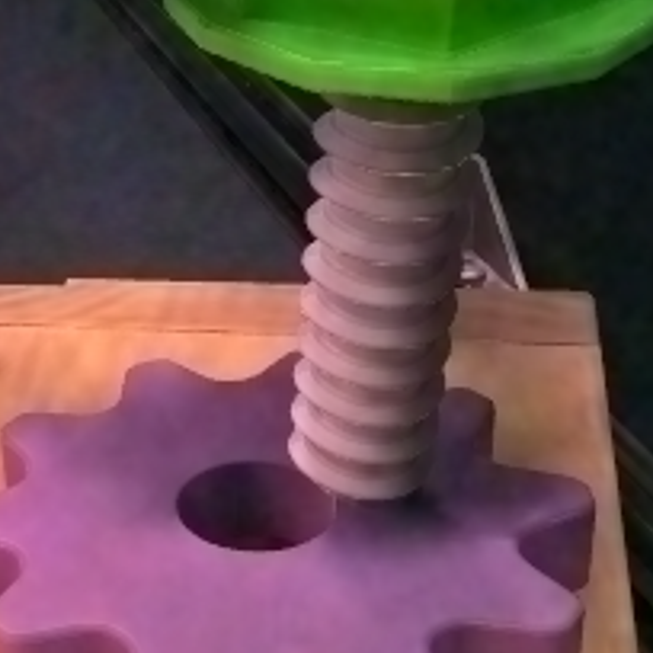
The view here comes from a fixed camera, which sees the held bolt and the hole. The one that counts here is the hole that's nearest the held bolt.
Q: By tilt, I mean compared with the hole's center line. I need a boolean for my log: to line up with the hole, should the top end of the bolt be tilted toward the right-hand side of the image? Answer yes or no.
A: no
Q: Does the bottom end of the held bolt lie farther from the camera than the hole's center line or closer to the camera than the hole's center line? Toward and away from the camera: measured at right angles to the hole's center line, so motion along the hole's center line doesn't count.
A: Farther
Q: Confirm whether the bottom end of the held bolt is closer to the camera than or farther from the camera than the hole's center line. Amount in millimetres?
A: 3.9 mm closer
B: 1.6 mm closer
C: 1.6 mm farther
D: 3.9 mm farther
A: D
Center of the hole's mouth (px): (255,503)
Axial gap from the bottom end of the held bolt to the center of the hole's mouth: 1.4 mm
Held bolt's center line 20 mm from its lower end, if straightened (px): (354,264)
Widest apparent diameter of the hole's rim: 158 px
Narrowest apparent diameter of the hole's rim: 89 px
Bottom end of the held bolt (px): (352,467)
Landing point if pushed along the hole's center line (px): (352,480)
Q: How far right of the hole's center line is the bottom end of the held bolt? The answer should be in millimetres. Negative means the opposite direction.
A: 8.1
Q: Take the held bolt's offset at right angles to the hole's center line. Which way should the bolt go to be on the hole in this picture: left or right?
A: left
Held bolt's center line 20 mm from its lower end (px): (373,283)
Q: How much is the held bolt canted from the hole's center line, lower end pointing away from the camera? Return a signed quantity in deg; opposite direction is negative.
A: 8
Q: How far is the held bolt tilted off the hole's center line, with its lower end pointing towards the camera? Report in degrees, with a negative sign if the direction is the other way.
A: -8
